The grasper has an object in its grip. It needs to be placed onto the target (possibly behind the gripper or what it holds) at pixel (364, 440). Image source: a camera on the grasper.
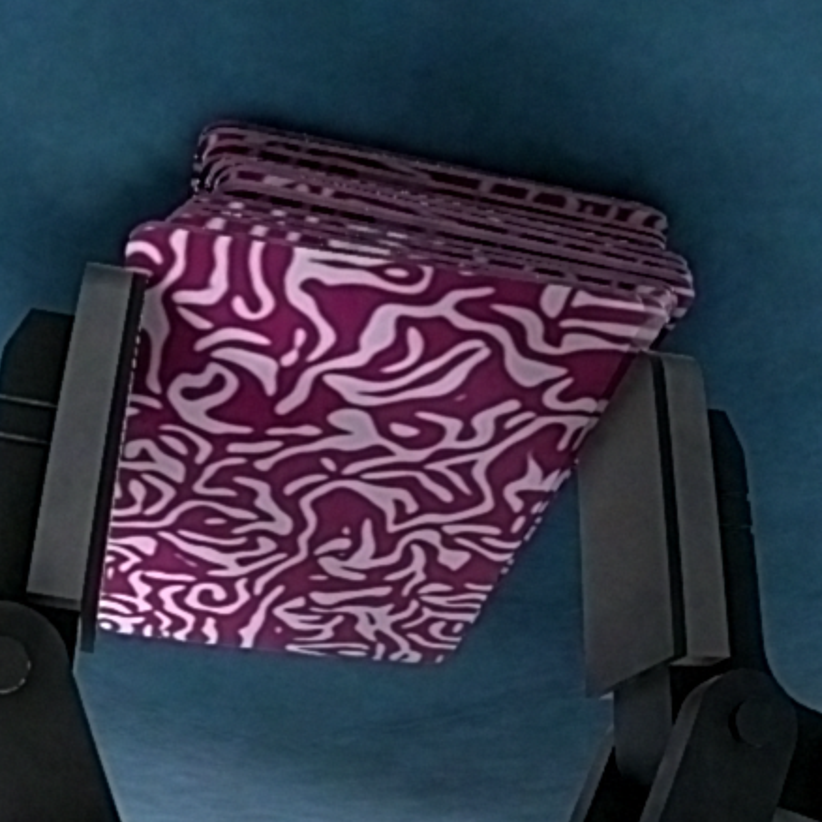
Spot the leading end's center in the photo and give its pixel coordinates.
[344, 475]
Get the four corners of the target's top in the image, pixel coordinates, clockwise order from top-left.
[212, 181], [708, 285], [456, 591], [122, 540]
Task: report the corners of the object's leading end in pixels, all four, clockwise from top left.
[176, 185], [686, 282], [448, 646], [99, 602]
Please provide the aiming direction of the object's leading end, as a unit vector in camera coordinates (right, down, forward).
[-0.02, -0.66, 0.75]
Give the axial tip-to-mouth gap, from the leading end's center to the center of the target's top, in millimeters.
6
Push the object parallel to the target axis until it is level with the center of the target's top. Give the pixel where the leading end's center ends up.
[345, 435]
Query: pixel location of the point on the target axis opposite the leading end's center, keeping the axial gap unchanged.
[363, 480]
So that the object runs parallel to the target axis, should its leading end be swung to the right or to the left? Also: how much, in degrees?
2 deg right
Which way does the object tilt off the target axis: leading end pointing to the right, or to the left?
left
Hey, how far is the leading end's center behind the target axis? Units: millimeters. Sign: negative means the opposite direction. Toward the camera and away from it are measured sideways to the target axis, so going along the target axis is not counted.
-1
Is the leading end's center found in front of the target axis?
yes
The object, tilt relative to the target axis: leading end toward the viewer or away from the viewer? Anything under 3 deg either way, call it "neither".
away
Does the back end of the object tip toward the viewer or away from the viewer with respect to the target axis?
toward
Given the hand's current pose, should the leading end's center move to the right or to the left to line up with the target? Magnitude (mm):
3 mm right
